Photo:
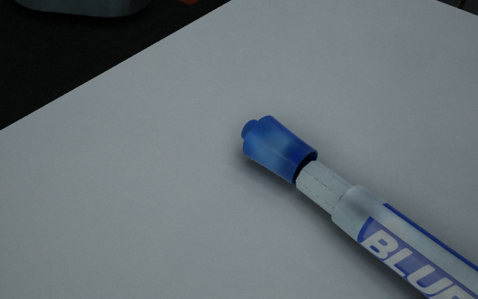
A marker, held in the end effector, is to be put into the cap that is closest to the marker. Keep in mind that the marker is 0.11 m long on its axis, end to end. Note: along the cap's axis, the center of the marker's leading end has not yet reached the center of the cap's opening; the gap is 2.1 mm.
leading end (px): (307, 174)
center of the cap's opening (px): (304, 167)
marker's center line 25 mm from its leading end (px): (359, 213)
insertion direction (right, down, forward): [-0.73, -0.52, 0.45]
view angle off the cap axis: 70.7 deg
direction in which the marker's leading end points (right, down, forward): [-0.66, -0.52, 0.53]
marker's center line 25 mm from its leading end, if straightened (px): (362, 212)
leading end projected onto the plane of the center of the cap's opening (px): (302, 171)
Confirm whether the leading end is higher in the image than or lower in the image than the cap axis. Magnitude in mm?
1.5 mm lower
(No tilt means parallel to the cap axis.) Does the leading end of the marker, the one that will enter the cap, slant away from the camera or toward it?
away
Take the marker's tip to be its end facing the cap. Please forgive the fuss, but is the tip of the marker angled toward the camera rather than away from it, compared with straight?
No
